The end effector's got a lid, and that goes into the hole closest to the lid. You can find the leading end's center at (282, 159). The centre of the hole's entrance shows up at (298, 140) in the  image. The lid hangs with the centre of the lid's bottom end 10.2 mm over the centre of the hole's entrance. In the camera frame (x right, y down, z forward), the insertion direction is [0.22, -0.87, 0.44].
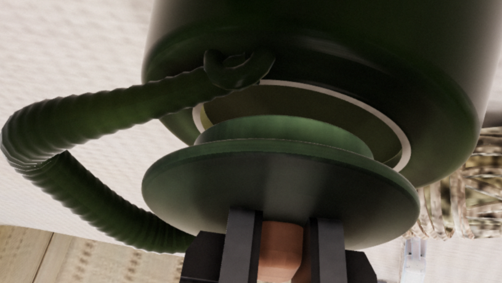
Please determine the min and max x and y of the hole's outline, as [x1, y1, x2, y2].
[200, 85, 402, 182]

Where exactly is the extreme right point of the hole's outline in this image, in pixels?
(399, 163)

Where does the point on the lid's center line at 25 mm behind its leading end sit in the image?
(274, 265)

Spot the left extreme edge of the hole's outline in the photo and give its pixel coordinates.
(199, 118)

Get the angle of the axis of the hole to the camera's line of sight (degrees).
65°

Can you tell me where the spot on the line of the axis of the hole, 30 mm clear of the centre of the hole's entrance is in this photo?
(273, 254)

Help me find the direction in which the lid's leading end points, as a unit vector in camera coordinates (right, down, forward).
[0.08, -0.87, 0.49]

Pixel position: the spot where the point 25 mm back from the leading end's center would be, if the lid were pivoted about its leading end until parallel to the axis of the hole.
(258, 264)

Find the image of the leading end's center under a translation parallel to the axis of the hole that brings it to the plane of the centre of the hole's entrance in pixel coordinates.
(291, 121)

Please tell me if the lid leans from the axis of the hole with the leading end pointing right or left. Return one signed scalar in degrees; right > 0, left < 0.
-8

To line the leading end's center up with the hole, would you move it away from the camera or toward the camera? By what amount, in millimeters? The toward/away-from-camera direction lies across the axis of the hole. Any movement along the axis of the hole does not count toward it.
away, 10 mm

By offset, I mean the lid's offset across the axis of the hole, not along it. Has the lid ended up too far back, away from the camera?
No

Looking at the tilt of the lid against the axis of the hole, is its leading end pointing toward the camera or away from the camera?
away

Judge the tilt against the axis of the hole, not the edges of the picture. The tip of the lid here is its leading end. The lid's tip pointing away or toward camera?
away
